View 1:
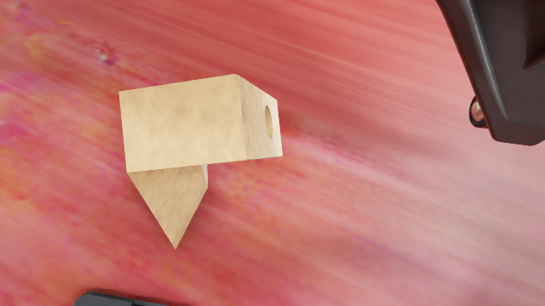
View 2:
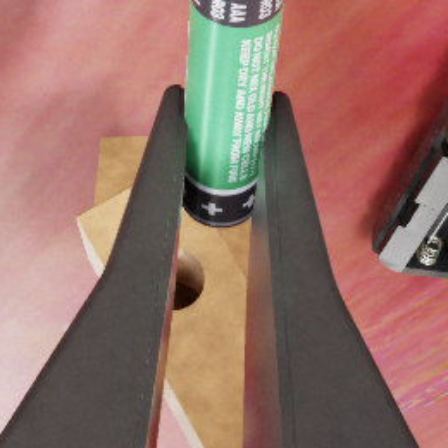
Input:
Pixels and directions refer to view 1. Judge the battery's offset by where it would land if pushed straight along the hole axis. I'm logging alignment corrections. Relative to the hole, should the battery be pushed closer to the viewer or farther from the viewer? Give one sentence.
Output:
It should be pushed farther from the viewer.
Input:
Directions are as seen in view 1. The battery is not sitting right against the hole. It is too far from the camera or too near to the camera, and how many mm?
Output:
Too near to the camera, by 6.9 mm.
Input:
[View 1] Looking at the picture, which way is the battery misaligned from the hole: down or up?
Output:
Down
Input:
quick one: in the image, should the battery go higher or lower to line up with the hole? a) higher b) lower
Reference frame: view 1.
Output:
a
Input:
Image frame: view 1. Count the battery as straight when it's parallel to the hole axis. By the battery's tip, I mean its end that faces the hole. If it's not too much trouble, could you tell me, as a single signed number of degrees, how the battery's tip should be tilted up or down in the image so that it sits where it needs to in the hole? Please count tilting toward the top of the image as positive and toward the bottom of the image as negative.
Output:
-13°
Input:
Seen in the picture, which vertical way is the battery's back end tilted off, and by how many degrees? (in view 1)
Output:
Down, 13°
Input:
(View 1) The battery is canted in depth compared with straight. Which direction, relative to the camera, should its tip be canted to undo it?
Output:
Away from the camera
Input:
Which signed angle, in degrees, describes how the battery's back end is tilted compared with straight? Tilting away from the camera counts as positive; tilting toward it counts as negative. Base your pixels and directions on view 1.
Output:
+15°
